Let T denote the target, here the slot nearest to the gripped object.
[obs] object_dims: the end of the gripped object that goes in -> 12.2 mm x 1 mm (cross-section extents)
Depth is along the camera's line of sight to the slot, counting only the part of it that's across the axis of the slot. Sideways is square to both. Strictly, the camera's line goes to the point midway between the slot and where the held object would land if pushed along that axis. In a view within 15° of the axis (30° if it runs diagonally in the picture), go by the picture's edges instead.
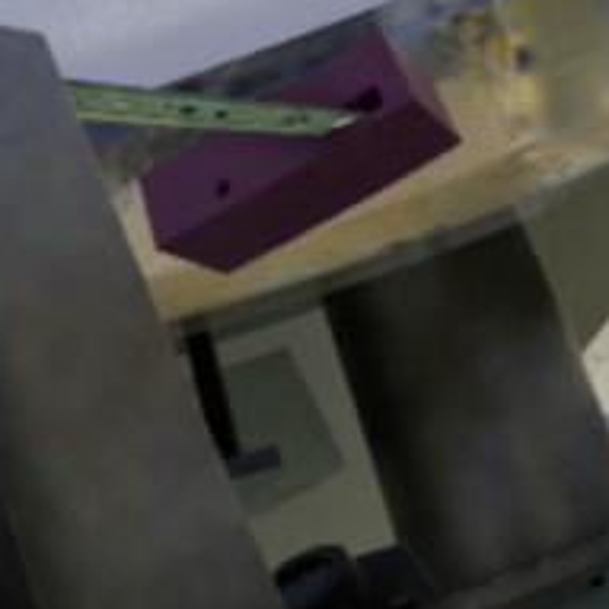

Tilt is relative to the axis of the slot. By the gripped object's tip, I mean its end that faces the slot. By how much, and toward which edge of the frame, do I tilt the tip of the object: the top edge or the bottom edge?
14° toward the bottom edge
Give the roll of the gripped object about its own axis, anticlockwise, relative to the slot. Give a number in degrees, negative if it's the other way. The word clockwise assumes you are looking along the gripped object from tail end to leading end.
-11
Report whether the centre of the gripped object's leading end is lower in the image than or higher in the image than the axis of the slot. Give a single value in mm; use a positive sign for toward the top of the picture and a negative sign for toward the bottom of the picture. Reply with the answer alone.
-3.3
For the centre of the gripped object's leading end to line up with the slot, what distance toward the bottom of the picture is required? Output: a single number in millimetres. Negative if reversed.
-3.3
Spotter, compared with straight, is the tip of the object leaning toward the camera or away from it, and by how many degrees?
Away from the camera, 8°
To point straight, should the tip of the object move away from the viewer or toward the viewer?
toward
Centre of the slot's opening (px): (351, 112)
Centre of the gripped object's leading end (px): (342, 123)
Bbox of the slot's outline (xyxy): [318, 84, 384, 139]
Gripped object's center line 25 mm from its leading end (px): (288, 119)
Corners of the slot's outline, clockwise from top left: (318, 120), (376, 84), (384, 103), (326, 139)
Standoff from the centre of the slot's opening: 2.5 mm
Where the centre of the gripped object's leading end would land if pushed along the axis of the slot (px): (347, 126)
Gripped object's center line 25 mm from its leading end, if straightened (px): (292, 87)
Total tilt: 16°
